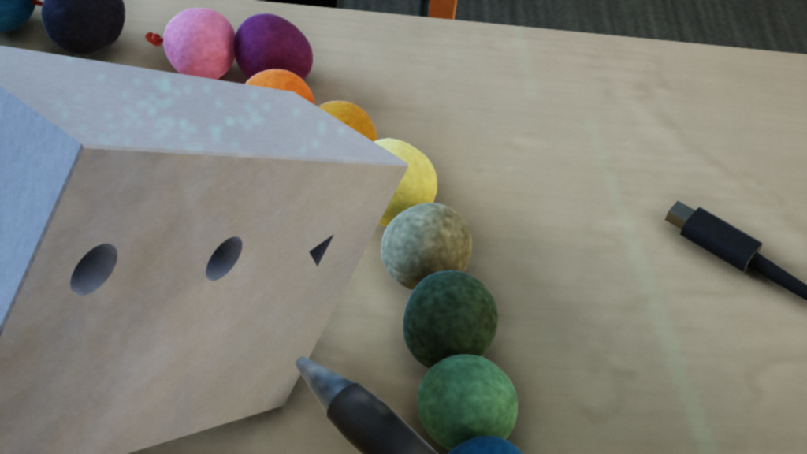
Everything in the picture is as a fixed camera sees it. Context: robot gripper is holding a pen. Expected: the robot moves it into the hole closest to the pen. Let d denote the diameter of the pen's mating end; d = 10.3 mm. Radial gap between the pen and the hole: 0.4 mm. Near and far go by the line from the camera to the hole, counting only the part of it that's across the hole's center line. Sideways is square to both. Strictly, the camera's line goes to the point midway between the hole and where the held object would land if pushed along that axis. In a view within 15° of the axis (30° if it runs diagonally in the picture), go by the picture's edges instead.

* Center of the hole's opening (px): [224, 258]
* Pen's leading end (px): [299, 360]
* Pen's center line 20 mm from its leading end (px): [368, 422]
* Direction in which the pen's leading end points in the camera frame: [-0.71, -0.55, 0.44]
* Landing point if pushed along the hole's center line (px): [192, 281]
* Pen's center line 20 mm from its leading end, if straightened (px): [376, 416]
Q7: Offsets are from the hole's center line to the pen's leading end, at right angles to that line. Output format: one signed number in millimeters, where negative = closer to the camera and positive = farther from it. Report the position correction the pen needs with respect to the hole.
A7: 5.4
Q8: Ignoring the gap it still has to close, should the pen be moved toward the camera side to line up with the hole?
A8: No
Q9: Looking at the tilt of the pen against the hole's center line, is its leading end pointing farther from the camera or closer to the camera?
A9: Farther
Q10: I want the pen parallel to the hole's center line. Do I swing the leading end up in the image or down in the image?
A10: Down
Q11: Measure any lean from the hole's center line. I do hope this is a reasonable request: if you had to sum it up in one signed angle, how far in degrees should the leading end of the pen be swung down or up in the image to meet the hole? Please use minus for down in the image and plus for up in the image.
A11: -5°
